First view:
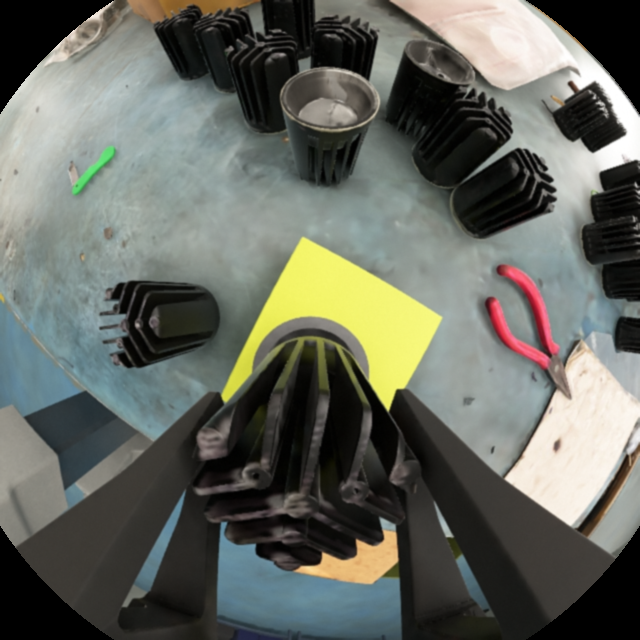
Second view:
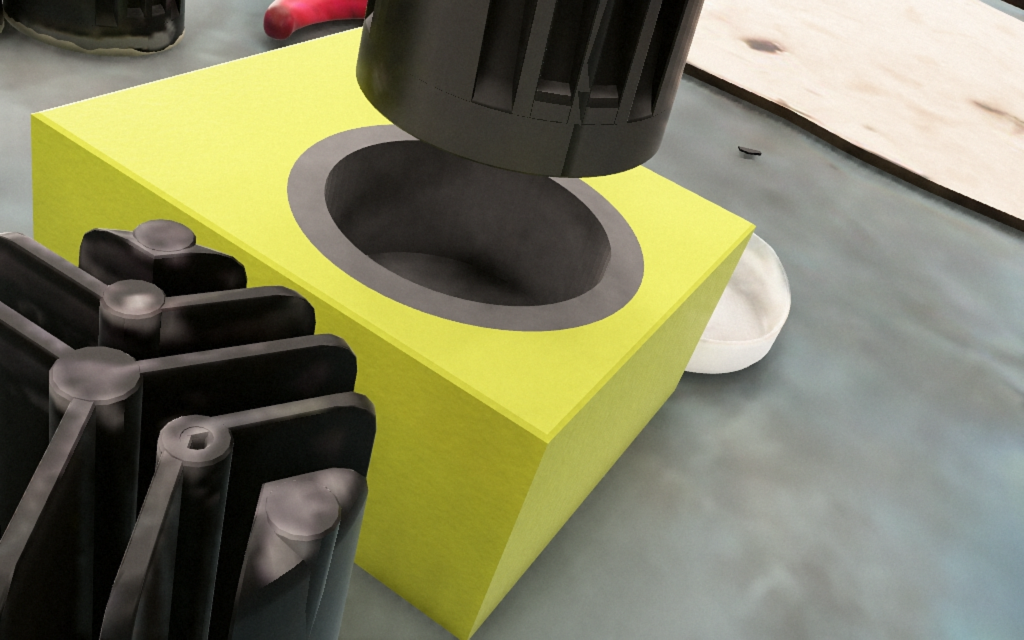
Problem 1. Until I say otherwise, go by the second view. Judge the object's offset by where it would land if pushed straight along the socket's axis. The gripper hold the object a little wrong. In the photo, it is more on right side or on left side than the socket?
Right side
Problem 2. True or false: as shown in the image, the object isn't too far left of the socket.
True
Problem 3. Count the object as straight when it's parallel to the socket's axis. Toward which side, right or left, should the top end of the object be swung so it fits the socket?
right
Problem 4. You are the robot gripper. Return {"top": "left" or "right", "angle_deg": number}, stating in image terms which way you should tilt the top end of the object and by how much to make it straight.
{"top": "right", "angle_deg": 3}
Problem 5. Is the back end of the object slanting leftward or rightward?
It slants leftward.
